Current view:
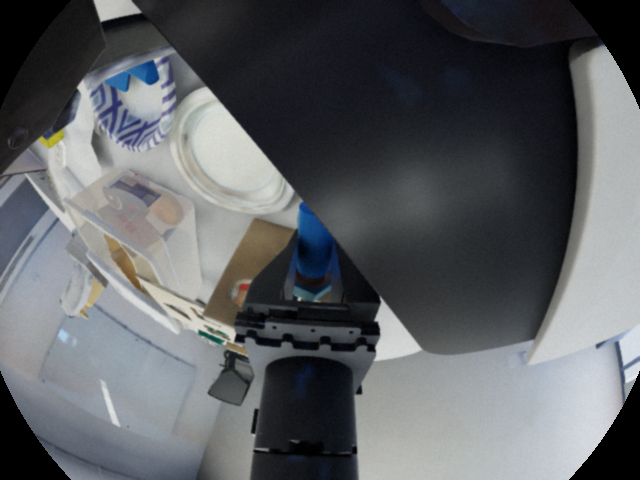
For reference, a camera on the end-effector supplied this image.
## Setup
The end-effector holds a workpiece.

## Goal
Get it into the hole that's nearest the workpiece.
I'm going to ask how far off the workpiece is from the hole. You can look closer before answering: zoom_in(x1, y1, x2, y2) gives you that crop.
zoom_in(260, 180, 380, 300)
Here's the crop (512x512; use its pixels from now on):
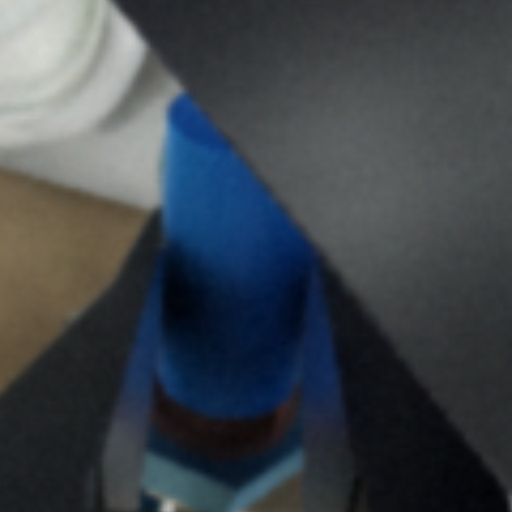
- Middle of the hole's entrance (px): (218, 384)
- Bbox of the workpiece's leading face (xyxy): [157, 328, 297, 420]
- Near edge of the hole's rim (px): (195, 442)
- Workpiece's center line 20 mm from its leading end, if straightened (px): (249, 318)
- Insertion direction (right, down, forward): [-0.23, 0.61, 0.76]
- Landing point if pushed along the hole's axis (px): (219, 392)

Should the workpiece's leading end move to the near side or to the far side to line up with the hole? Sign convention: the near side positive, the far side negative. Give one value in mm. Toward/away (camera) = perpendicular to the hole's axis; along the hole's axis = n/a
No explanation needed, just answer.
-1.8
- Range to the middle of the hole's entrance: 22.2 cm

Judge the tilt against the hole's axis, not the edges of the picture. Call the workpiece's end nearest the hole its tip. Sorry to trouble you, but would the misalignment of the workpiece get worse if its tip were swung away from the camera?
No

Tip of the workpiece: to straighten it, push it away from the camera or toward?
Away
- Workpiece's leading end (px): (227, 371)

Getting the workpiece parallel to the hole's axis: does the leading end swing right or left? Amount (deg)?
13° left

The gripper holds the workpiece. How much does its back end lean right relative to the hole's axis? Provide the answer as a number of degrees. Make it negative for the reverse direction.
-13
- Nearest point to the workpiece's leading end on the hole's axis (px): (226, 363)
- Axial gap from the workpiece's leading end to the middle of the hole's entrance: 8.7 mm
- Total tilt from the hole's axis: 19°
